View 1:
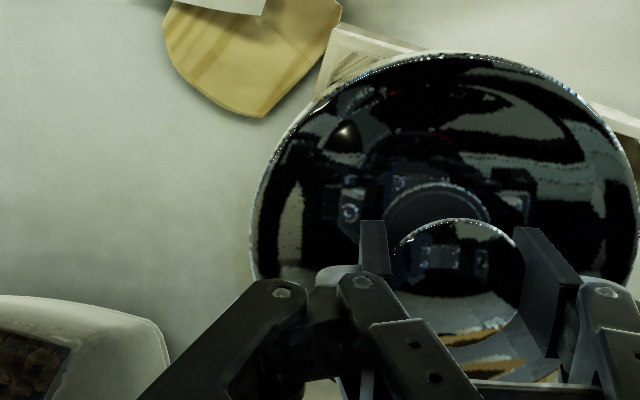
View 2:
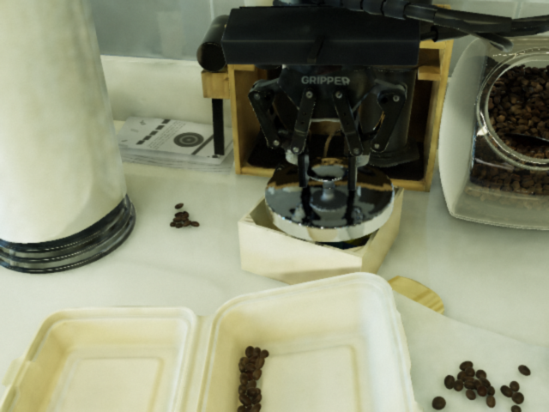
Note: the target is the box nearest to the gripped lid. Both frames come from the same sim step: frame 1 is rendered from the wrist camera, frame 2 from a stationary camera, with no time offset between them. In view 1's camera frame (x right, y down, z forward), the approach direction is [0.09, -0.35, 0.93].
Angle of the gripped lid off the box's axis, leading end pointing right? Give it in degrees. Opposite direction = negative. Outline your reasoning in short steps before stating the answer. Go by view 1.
Leading end at (432, 233)
30 mm back along its center line: (447, 271)
If it were straight, that would be at (442, 273)
The difference has a component of 4.9 px right
At about 3.34 px/mm, that's 4.9 / 3.34 = 1.5 mm
Its tail end leans asin(1.5 / 30) = 3° that way, so its leading end points left
Answer: -3

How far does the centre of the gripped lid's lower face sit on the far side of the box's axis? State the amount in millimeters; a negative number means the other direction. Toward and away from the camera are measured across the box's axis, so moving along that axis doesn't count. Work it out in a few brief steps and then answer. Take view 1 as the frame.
View 1: leading end at (432, 233), box at (442, 250)
View 2: leading end at (328, 202), box at (324, 204)
Let g be the gap along the axis, d the offset away from view 1's camera, and s the offset to the right in view 1
s ≈ -1.7 mm
In view 1 it looks -6.9 mm out along the axis: 0.45 g + 0.89 d + 0.01 s = -6.9
In view 2 it looks 1.9 mm out along the axis: 0.83 g + 0.55 d - 0.12 s = 1.9
Solving: g = 10.8 mm, d = -13.2 mm
Answer: -13.2

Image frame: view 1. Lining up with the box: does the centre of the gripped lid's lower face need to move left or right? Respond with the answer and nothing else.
Right
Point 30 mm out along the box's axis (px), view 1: (453, 290)
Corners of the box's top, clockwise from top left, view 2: (293, 161), (404, 187), (363, 258), (237, 222)
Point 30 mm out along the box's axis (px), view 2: (325, 179)
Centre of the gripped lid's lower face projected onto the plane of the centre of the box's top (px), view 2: (328, 211)
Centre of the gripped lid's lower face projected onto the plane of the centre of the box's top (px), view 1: (429, 221)

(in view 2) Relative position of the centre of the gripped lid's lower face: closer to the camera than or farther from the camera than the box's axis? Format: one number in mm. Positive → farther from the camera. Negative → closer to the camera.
-12.3

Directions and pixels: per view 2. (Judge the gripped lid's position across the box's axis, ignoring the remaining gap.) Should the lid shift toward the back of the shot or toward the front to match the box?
Toward the back
